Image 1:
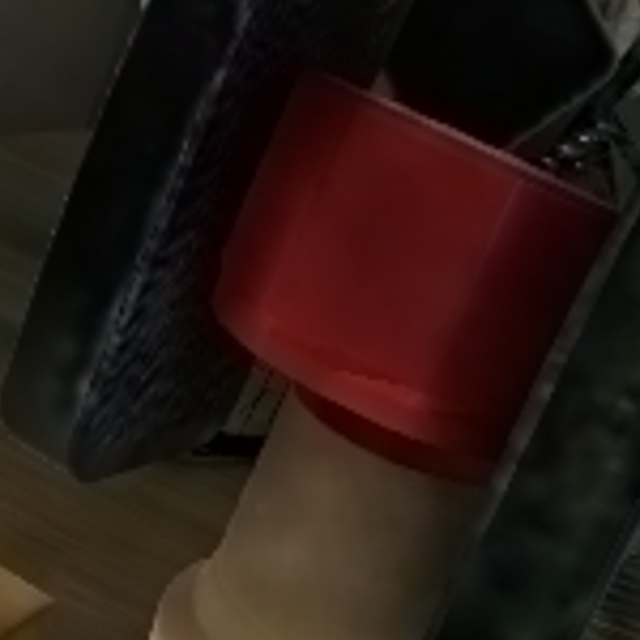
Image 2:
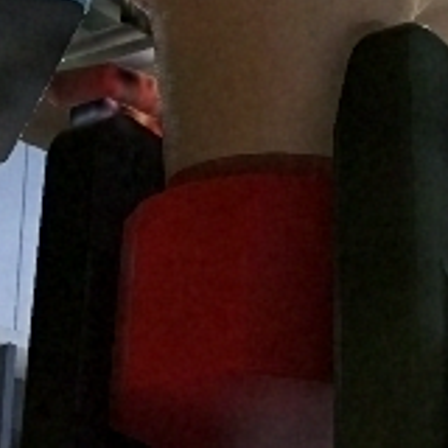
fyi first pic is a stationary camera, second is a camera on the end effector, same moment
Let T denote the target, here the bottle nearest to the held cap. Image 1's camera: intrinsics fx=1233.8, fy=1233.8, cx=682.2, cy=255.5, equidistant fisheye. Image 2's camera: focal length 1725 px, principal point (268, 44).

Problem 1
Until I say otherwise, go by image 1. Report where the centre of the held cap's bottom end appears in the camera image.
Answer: (389, 376)

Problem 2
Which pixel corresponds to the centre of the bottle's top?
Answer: (425, 420)

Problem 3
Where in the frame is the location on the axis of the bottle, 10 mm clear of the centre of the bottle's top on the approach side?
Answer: (478, 276)

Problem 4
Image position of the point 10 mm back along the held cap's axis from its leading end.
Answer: (455, 227)

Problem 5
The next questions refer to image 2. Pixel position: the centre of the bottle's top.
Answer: (279, 191)

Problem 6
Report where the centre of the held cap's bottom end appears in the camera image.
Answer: (274, 239)

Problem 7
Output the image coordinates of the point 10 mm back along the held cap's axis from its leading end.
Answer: (270, 360)

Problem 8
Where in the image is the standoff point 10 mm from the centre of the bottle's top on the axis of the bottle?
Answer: (278, 318)

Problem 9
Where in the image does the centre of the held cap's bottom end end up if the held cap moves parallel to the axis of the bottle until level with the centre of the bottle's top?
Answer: (274, 207)

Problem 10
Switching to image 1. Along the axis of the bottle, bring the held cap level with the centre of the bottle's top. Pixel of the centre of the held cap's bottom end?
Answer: (375, 415)

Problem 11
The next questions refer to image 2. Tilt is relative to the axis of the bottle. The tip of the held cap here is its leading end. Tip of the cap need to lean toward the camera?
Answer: Yes

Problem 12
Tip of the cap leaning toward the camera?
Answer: No

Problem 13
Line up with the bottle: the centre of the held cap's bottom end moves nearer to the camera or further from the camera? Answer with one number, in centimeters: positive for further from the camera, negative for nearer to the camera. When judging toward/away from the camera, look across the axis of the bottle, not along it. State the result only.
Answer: -0.4

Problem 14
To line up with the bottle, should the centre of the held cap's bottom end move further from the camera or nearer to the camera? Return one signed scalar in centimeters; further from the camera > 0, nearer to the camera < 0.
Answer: -0.4

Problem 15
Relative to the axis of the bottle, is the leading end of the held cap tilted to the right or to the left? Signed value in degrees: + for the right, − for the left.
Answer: 1

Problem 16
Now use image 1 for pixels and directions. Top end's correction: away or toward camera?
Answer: toward

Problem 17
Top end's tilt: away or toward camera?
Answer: away

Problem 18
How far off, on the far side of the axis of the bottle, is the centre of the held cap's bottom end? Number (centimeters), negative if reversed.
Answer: -0.2

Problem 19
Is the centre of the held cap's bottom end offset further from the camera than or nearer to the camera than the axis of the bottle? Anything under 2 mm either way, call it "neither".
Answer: nearer
